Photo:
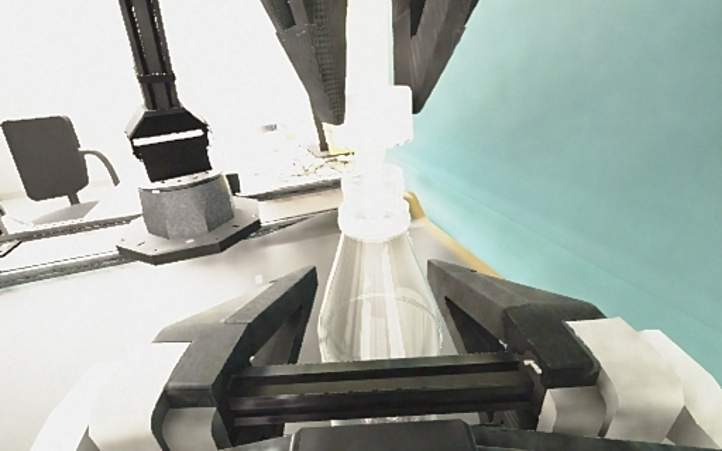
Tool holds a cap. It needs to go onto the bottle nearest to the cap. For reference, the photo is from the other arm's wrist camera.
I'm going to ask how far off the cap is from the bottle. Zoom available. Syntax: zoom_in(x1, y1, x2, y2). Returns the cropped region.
zoom_in(290, 50, 470, 230)
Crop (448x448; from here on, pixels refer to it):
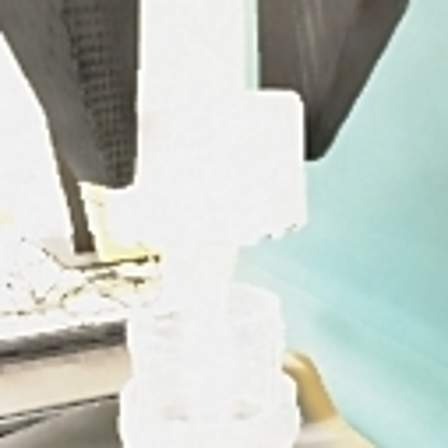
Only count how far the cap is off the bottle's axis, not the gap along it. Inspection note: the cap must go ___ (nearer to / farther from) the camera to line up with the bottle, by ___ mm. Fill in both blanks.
Farther from, 4.5 mm
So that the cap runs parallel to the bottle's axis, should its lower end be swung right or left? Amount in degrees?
1.2 degrees left
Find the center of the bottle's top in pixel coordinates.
(204, 303)
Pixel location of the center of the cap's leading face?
(206, 227)
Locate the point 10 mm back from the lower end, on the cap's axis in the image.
(201, 159)
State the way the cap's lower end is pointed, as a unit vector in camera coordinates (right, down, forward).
[0.08, 0.90, 0.43]
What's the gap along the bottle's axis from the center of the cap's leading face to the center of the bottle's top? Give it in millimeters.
13.6 mm
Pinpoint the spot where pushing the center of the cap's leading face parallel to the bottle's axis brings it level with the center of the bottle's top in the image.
(209, 311)
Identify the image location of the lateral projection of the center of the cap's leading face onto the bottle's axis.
(200, 221)
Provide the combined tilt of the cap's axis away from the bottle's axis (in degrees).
1.5
